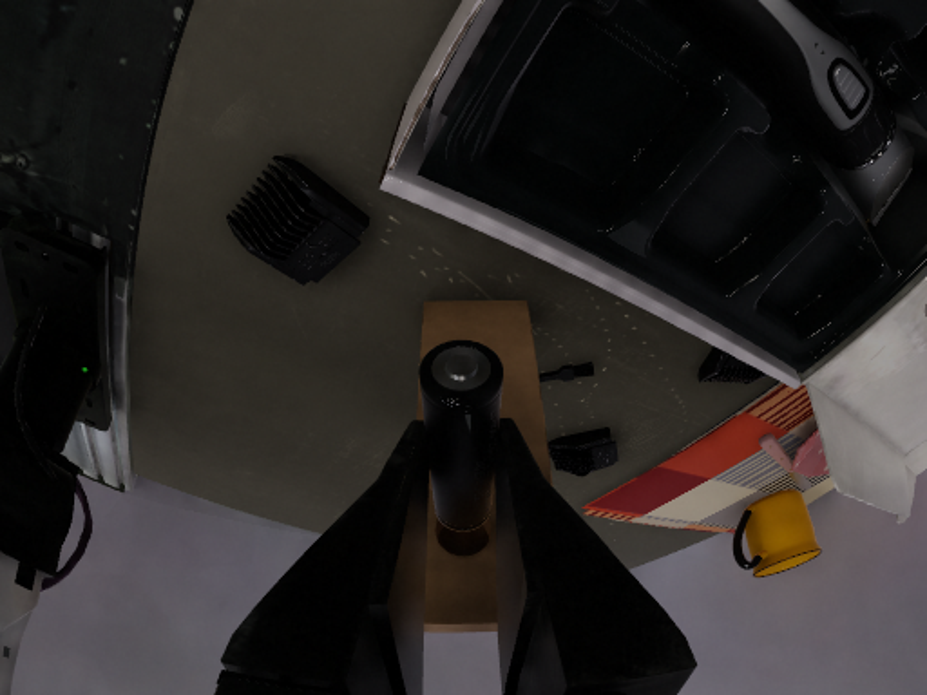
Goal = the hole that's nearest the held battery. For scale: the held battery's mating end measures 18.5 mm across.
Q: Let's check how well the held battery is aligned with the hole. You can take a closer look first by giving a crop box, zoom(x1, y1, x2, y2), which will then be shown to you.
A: zoom(350, 380, 570, 600)
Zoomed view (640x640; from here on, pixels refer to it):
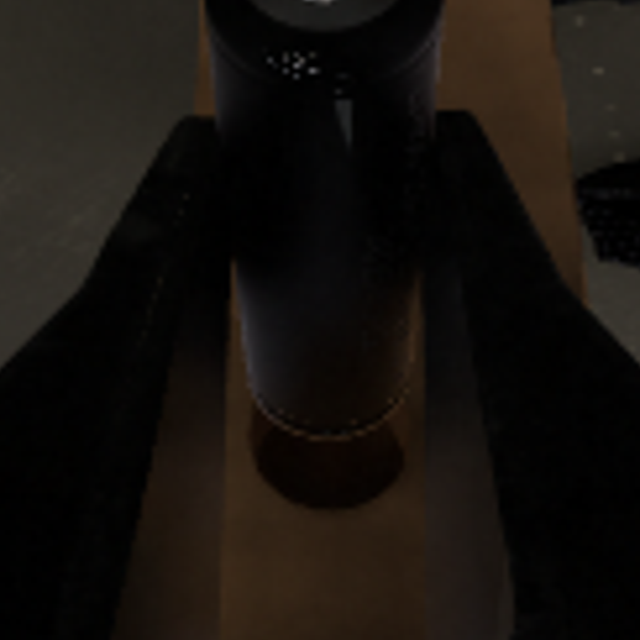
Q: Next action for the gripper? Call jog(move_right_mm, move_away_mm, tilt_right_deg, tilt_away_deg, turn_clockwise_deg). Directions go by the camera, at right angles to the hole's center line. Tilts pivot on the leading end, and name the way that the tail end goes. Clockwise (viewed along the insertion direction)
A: jog(0.1, -1.7, 0, -4, 0)
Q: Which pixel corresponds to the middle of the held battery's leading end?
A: (329, 368)
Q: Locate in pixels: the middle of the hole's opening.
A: (330, 433)
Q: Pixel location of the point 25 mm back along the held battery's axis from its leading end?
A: (327, 257)
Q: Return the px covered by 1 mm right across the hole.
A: 8.2
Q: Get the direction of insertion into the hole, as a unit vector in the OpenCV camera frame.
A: [0.00, 0.66, 0.75]
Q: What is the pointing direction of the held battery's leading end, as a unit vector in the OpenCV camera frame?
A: [0.01, 0.71, 0.71]
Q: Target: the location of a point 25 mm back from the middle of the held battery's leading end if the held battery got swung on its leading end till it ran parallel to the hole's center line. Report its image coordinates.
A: (327, 272)
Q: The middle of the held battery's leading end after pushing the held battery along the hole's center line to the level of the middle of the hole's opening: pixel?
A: (329, 420)
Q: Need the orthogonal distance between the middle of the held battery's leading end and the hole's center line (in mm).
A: 1.7 mm
